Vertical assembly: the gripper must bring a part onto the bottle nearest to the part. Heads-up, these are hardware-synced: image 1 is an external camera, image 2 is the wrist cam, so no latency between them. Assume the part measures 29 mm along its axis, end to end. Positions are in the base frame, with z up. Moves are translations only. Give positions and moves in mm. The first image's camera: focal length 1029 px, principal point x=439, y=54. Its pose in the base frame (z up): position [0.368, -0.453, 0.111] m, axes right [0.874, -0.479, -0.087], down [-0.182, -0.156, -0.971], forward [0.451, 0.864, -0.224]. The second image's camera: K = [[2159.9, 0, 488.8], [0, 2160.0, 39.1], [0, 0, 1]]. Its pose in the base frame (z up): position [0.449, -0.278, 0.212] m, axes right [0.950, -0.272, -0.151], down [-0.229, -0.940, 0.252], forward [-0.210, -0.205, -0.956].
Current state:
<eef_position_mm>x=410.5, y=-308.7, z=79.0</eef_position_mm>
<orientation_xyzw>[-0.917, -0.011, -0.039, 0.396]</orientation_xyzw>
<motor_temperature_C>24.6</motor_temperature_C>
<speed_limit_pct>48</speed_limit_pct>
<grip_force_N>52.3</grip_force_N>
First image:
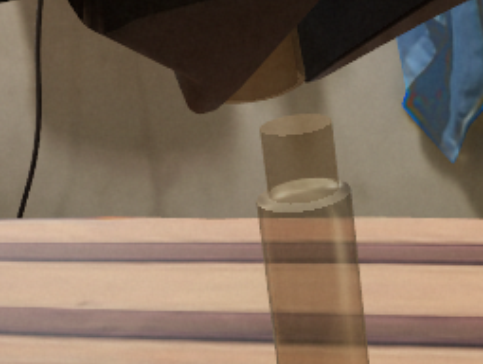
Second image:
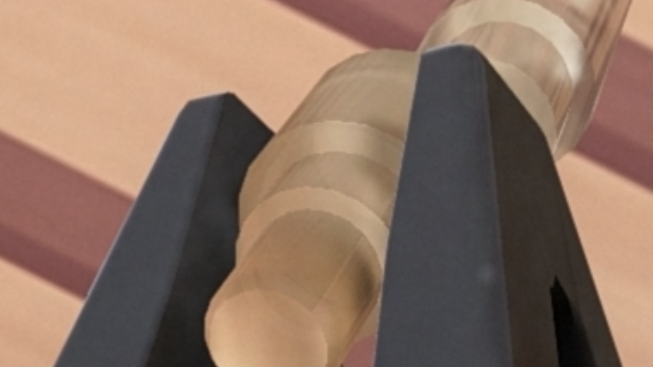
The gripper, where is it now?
x=410.5, y=-308.7, z=79.0
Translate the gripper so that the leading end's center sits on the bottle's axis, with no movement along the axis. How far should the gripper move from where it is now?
x=4.4, y=-1.8, z=0.0
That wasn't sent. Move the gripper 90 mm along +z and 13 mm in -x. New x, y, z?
x=397.5, y=-308.7, z=169.0
